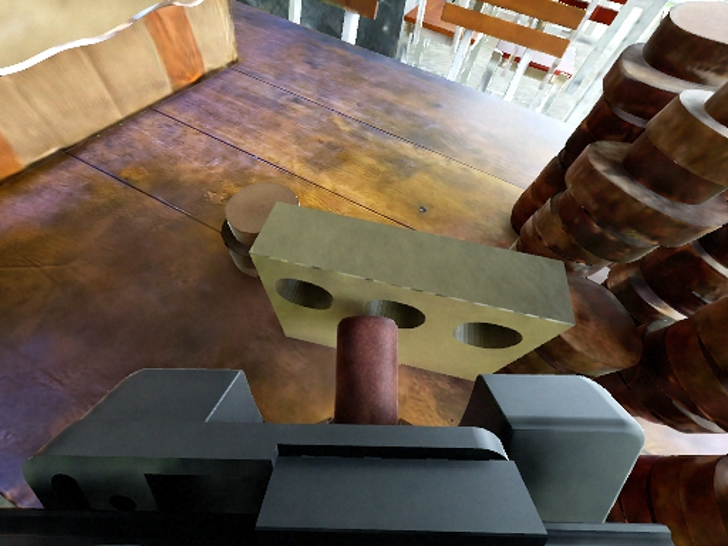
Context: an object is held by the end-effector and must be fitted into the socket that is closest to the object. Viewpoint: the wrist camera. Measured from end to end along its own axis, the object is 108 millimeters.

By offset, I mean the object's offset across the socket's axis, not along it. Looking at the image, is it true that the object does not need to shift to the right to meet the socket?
No
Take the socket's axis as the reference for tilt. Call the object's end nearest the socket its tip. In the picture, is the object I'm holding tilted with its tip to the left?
Yes
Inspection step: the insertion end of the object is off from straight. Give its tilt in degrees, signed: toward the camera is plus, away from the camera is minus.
13°
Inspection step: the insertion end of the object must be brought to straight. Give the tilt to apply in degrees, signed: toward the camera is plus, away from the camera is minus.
-13°
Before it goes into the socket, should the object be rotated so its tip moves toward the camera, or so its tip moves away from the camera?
It should be rotated so its tip moves away from the camera.
